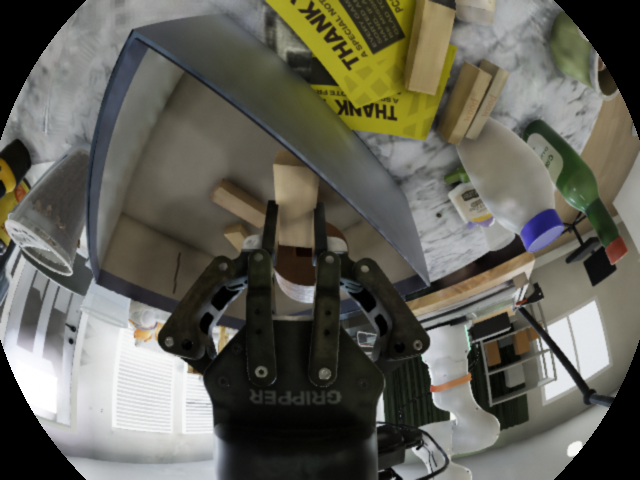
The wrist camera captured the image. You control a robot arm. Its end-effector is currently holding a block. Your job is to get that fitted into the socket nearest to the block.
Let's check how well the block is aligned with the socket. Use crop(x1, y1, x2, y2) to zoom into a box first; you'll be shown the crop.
crop(210, 110, 390, 290)
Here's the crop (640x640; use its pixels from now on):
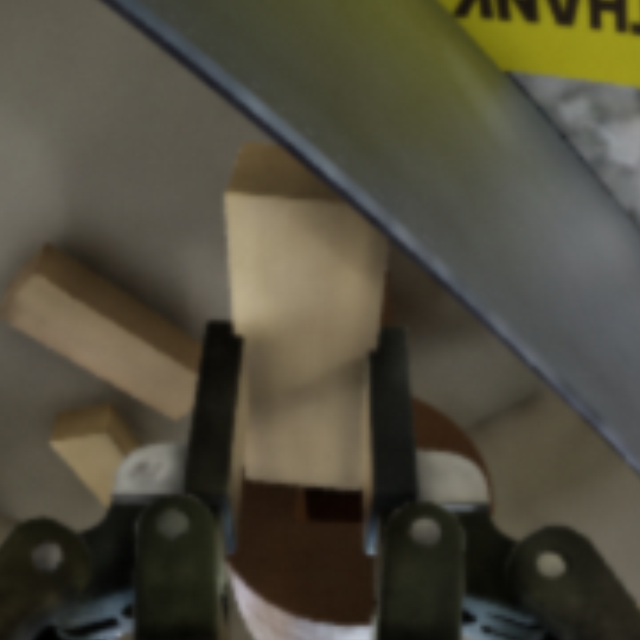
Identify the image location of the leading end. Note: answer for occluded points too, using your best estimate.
(306, 459)
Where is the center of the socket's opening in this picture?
(352, 493)
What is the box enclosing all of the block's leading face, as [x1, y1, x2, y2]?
[245, 428, 365, 492]
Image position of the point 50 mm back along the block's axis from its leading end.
(310, 294)
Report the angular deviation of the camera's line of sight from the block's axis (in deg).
35.5°
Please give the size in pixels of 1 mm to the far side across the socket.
3.4
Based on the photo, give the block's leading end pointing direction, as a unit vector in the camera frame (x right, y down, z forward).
[-0.09, 0.58, 0.81]
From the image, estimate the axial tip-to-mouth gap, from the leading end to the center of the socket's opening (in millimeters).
20.4 mm
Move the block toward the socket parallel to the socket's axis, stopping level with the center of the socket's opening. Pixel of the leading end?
(312, 506)
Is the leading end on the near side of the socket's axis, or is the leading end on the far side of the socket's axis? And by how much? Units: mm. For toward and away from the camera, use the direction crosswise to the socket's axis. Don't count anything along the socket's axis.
Near side, 2.9 mm
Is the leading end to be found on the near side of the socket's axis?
Yes
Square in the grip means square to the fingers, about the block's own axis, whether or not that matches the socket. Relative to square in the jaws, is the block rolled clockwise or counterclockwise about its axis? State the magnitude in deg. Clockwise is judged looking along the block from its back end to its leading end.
Clockwise, 5.2°
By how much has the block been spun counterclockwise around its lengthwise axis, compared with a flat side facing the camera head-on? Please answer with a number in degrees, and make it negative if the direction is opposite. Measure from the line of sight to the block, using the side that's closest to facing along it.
-6.0
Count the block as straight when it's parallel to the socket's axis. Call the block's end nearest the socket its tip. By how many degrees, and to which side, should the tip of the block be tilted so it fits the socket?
4.0° to the right
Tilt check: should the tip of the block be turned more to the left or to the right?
right
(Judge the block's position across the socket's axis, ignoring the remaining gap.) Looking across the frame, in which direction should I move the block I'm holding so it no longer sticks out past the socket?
To the right.
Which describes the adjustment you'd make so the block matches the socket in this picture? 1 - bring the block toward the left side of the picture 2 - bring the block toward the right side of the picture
2
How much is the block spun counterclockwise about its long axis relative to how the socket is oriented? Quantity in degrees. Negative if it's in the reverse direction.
-1.6
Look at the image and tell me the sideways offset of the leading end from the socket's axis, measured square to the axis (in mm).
10.4 mm
